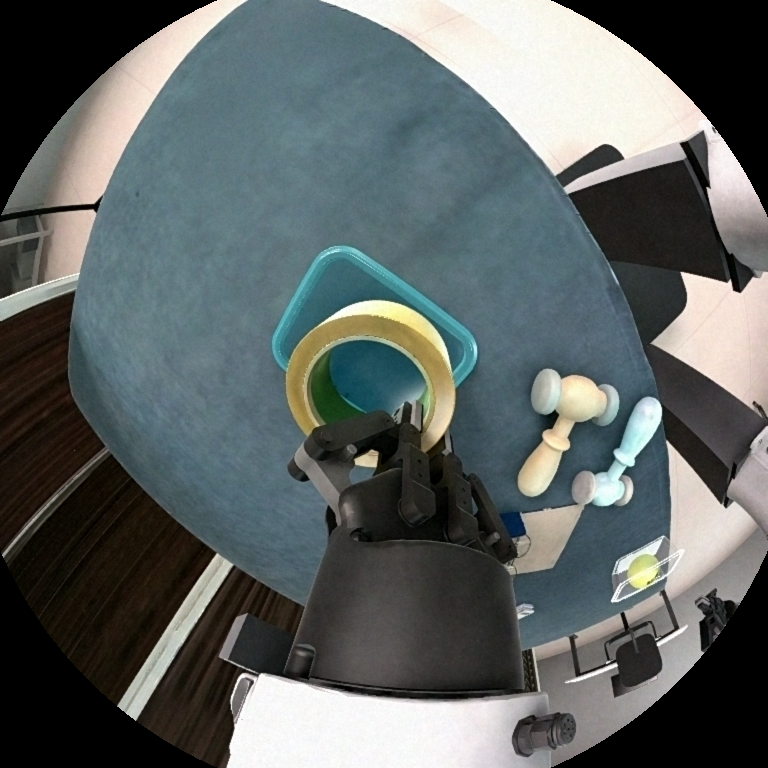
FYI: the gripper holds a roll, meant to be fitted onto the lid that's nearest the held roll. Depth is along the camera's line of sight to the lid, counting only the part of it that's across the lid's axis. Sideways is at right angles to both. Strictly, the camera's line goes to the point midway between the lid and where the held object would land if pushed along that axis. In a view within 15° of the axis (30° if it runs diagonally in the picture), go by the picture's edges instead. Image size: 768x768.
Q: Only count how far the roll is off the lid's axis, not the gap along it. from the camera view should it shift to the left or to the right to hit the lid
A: to the left
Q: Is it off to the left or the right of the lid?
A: right
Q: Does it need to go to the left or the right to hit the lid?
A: left
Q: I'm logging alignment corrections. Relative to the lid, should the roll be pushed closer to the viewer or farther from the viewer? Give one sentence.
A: It should be pushed closer to the viewer.
